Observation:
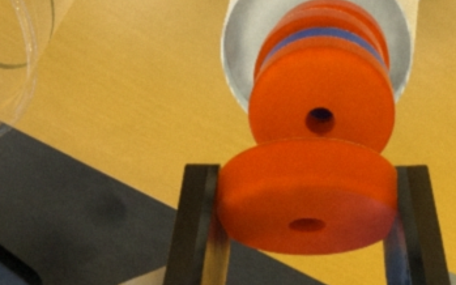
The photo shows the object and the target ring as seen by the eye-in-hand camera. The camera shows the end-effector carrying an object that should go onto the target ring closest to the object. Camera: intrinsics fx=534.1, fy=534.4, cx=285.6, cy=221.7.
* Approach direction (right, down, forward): [0.10, -0.63, 0.77]

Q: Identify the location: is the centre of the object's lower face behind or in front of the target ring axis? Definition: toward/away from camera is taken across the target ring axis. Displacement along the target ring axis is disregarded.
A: In front

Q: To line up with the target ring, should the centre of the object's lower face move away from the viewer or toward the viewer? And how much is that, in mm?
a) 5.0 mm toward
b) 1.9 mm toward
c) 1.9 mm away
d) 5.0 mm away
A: c
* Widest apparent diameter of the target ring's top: 147 px
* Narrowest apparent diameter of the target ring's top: 131 px
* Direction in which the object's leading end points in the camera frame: [0.02, -0.92, 0.40]

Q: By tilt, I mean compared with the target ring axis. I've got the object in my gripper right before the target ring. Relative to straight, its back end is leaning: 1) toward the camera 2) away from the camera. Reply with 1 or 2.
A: 2

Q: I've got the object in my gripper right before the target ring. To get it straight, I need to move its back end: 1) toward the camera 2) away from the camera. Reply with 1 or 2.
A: 1

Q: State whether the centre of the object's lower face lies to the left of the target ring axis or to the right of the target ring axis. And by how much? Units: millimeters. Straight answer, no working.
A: Left, 1.3 mm

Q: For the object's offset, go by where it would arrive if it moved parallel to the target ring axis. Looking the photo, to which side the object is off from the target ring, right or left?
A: Left
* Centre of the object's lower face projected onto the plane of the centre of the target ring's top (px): [315, 114]

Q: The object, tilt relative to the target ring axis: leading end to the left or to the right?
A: Left

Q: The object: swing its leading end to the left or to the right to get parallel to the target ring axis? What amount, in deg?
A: Right, 6 degrees
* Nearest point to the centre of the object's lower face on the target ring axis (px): [313, 190]
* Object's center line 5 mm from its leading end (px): [307, 204]
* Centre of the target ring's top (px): [320, 121]
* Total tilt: 28 degrees
